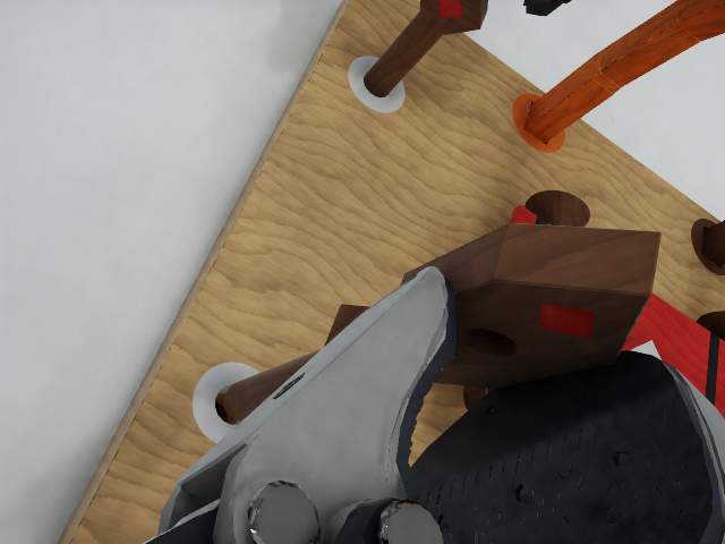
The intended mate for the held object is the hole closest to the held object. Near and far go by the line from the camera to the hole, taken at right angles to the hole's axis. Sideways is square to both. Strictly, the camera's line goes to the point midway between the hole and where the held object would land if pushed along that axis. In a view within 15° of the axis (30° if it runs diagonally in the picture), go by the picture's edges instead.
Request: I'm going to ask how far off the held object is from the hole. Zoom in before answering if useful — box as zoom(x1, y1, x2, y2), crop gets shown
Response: zoom(180, 350, 300, 470)
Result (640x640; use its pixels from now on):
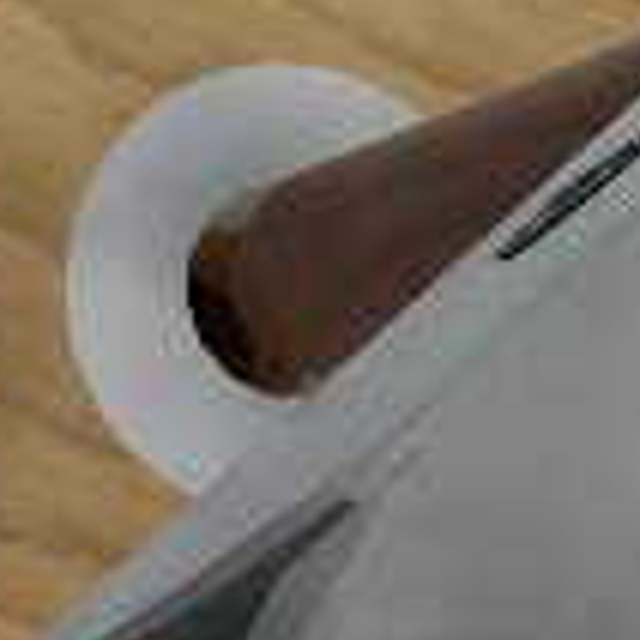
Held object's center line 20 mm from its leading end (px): [469, 227]
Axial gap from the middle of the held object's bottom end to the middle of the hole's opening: 2 mm
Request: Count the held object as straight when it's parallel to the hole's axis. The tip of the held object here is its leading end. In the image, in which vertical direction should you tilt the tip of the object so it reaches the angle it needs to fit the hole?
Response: Down
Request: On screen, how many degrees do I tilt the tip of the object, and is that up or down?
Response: 5°, down
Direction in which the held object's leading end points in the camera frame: [-0.52, 0.27, 0.81]
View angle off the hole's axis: 21 degrees
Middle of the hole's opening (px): [291, 288]
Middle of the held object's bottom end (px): [310, 280]
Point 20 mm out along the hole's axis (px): [426, 210]
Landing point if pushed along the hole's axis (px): [299, 287]
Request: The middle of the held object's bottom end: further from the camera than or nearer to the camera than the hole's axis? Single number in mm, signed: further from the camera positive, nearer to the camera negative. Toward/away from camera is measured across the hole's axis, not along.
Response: 0
